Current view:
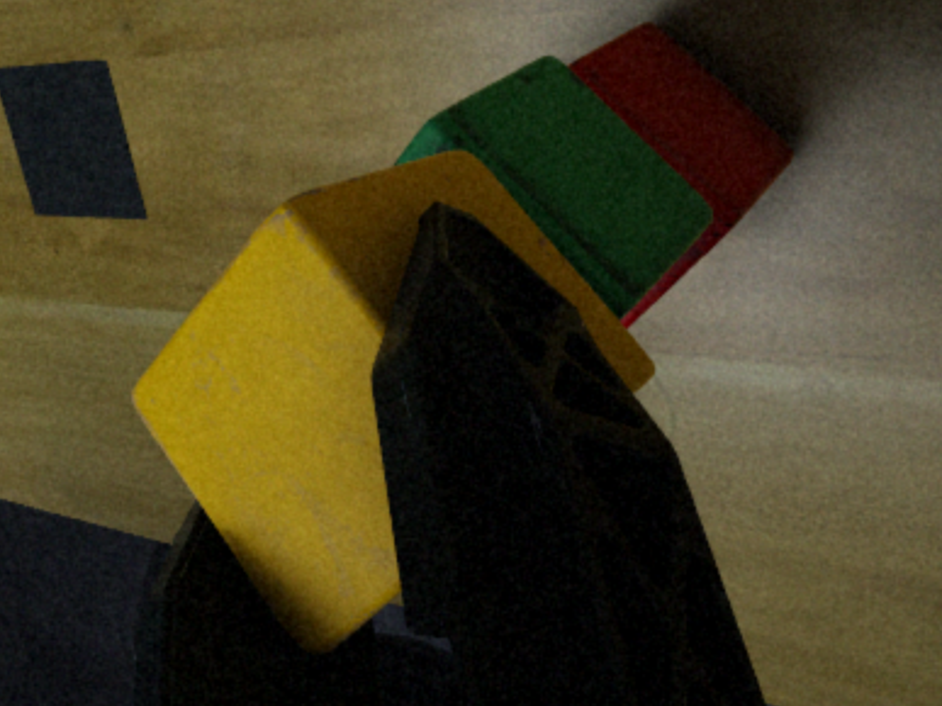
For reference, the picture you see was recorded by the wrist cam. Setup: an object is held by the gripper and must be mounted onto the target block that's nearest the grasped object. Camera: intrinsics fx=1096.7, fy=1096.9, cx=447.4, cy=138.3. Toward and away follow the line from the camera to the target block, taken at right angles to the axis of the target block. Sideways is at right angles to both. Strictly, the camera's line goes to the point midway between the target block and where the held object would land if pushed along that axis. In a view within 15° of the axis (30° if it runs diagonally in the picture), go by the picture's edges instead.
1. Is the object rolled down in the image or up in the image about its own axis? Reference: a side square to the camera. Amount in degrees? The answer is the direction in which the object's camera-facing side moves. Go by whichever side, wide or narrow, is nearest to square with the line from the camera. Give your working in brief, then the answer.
Across its leading end, its midline runs from (390, 230) to (567, 450)
Square to the camera, that would run from (409, 214) to (546, 464)
So it's rolled about 12° up in the image
Final answer: Up, 12°
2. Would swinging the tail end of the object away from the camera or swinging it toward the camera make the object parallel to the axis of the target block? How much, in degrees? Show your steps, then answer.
If it were straight, the object would be seen about 43° from end-on
It's seen about 36° from end-on
Its tail end leans 43 - 36 = 7° toward the camera, so its leading end points away from the camera
Final answer: Away, 7°
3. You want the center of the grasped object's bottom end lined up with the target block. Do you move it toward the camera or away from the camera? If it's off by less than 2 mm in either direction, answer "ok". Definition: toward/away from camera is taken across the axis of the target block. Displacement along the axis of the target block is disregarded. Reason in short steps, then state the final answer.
Leading end at (476, 336), target block at (453, 293)
Gap along the axis ≈ 7.5 mm
Pushed straight on, it lands at (502, 314)
Its miss has a component of 25.1 px toward the camera
Scale that way ≈ 4.98 px/mm
Offset = 25.1 / 4.98 = 5.0 mm
Final answer: Away
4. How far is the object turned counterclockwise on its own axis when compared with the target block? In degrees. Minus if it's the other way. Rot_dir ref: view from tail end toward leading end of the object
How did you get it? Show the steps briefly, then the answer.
Across its leading end, its midline runs from (390, 230) to (567, 450)
Matched to the target block, that would run from (389, 232) to (569, 449)
So it's rolled about 1° clockwise
Final answer: -1
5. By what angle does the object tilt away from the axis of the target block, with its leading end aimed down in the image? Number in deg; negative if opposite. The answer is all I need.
+7
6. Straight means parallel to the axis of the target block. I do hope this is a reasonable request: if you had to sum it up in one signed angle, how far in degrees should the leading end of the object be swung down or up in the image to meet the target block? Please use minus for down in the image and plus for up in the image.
+7°
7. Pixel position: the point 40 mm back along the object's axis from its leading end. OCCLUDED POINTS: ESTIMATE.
(294, 439)
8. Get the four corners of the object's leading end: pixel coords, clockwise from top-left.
(469, 140), (664, 367), (482, 523), (320, 311)
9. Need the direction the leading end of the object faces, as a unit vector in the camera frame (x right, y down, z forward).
[0.53, -0.14, 0.83]
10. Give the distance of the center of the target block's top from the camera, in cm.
16.9 cm
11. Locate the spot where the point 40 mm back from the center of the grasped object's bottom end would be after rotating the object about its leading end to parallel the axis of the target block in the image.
(296, 493)
